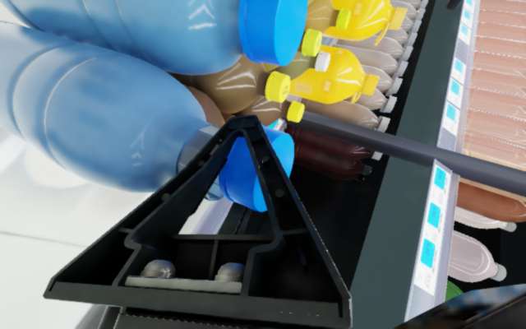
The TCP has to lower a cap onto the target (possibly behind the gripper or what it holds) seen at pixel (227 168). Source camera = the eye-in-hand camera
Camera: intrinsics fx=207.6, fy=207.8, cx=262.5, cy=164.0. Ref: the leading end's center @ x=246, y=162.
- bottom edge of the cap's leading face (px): x=231, y=200
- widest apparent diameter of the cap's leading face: 82 px
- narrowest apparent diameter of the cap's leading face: 42 px
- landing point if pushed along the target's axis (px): x=237, y=158
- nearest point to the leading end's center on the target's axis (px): x=236, y=172
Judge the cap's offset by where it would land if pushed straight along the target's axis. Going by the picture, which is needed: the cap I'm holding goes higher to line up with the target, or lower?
lower
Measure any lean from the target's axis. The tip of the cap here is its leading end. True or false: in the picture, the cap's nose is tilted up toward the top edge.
False
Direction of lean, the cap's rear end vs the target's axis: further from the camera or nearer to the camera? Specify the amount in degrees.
nearer, 7 degrees
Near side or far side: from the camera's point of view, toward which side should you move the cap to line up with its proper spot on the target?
Near side
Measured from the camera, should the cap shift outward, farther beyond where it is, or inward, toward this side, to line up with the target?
Inward
